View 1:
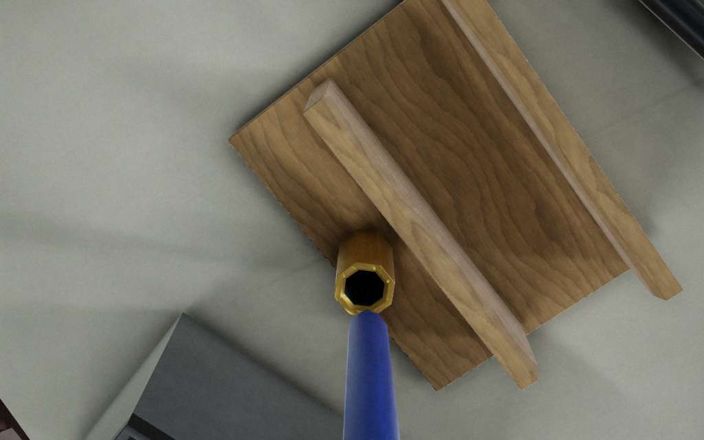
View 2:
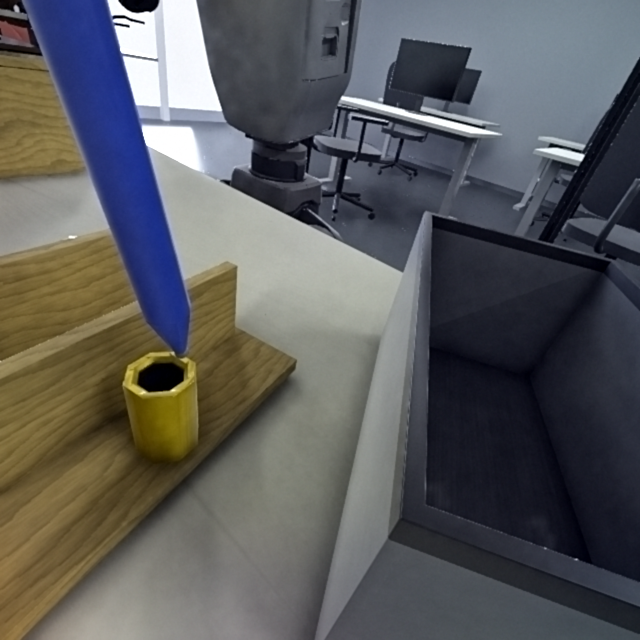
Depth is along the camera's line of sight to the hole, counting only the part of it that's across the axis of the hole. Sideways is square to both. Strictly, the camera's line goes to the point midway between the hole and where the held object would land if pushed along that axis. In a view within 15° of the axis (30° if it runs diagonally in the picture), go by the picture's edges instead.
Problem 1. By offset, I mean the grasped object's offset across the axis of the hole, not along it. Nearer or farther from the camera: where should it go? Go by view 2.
nearer

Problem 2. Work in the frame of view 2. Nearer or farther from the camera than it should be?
farther

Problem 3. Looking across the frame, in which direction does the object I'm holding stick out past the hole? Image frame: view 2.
To the right.

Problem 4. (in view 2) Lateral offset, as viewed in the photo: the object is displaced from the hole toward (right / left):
Right

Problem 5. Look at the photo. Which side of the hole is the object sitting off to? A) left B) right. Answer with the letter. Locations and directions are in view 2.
B

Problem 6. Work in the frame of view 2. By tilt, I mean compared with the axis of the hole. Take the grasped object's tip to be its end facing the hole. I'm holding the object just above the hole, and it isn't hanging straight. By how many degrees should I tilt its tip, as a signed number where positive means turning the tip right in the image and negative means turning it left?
-10°

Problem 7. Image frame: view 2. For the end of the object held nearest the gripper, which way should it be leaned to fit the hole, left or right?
right

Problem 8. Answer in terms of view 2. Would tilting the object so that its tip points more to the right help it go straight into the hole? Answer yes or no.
no
